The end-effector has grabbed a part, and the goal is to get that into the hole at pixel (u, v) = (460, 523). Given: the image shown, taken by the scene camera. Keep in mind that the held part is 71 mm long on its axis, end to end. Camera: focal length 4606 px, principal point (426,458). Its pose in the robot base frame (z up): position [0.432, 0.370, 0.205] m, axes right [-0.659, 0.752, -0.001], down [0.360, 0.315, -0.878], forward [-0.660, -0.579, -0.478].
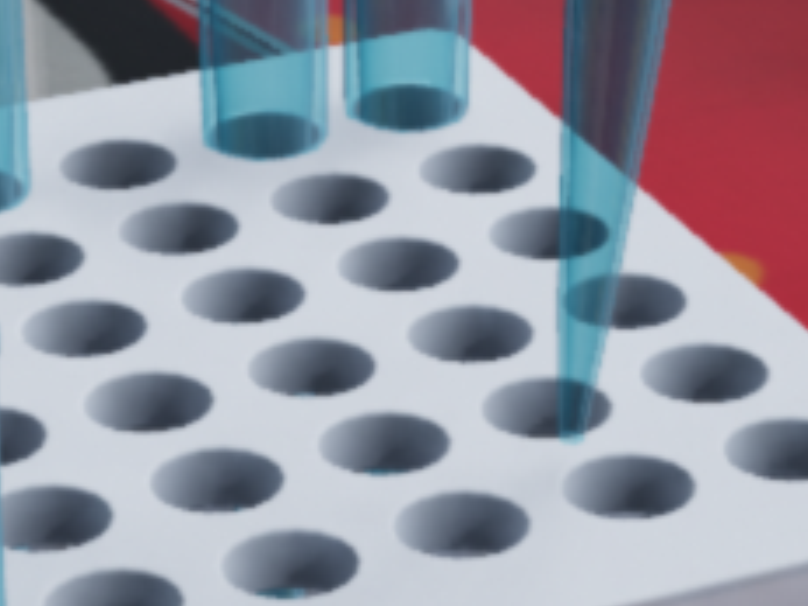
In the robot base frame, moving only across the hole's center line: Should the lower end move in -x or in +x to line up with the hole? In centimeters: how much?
+x, 0.96 cm
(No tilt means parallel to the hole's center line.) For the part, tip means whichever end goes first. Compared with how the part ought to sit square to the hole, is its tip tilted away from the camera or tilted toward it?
Away from the camera
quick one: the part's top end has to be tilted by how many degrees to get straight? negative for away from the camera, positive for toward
-5°
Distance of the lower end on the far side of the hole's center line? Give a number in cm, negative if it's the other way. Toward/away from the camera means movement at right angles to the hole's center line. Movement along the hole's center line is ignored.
0.73
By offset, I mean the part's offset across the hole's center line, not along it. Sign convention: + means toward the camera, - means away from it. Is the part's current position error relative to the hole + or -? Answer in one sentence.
The error is -.
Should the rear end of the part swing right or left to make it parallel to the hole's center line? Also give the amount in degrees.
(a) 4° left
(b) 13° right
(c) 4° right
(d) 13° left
a
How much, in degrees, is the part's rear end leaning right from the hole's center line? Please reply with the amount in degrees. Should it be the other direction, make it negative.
4
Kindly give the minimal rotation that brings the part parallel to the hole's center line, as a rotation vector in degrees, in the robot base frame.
[6, -1, 0]
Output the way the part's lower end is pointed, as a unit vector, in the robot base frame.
[-0.02, -0.11, -0.99]
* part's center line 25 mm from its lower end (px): (611,54)
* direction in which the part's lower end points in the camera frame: [-0.07, 0.83, 0.55]
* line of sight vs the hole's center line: 61°
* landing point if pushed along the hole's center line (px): (570,462)
